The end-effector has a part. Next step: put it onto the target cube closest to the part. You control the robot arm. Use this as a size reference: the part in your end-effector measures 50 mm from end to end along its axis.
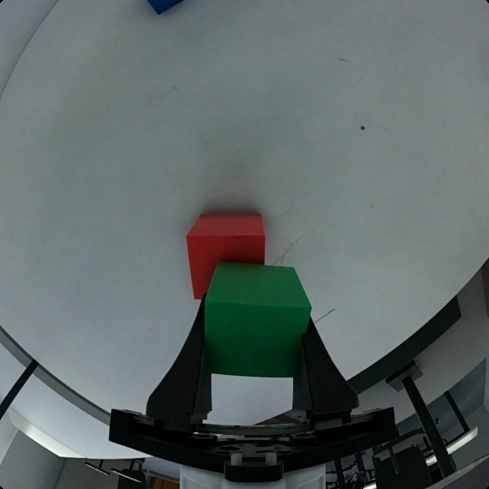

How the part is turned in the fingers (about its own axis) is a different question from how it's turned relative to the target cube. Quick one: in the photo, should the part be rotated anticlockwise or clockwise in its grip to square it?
It should be rotated anticlockwise in its grip.
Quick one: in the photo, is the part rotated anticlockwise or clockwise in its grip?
It's rotated clockwise in its grip.
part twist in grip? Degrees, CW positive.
+5°
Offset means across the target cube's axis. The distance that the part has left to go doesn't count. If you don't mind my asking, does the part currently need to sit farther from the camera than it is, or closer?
closer
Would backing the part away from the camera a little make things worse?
Yes
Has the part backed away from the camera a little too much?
Yes
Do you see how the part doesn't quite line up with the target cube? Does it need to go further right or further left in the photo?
It needs to go further left.
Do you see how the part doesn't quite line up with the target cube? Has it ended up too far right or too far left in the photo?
It's ended up too far right.
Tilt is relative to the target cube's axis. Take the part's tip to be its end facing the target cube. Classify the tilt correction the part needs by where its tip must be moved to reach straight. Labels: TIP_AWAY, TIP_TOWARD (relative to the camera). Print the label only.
TIP_TOWARD
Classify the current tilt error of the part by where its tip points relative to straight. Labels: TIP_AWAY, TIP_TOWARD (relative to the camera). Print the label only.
TIP_AWAY
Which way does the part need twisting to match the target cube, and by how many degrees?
Counterclockwise, 5°
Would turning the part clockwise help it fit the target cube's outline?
No.
